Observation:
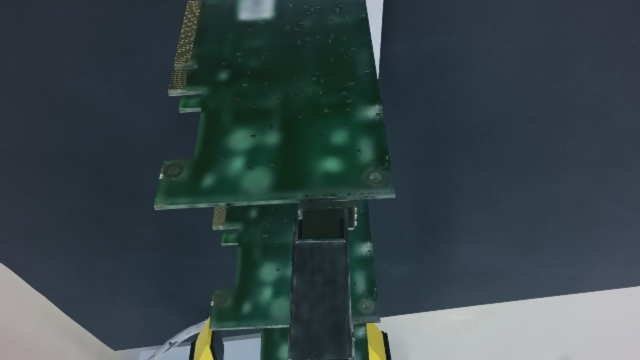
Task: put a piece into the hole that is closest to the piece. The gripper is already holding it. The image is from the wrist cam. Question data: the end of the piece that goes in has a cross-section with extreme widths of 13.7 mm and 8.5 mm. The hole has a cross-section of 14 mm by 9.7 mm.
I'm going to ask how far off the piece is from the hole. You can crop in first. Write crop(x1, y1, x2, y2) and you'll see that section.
crop(210, 100, 470, 360)
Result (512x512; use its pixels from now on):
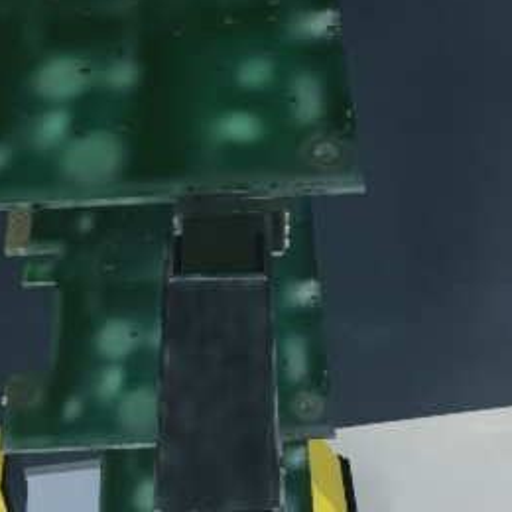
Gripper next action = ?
Tilt the piece's rear end 2.0° to the right, pivoting on its leading end. Move the piece 1.7 mm to the right and 4.5 mm further from the camera. Then slide it straight in.
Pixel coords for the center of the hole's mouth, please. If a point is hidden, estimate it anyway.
(232, 233)
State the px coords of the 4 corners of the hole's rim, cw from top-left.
(178, 215), (284, 209), (283, 251), (183, 256)
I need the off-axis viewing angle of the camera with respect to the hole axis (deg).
54.4°
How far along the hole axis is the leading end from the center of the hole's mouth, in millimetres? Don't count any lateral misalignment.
2.4 mm
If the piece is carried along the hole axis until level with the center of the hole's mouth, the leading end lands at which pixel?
(218, 214)
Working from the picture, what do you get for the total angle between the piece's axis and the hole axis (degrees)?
2.2°
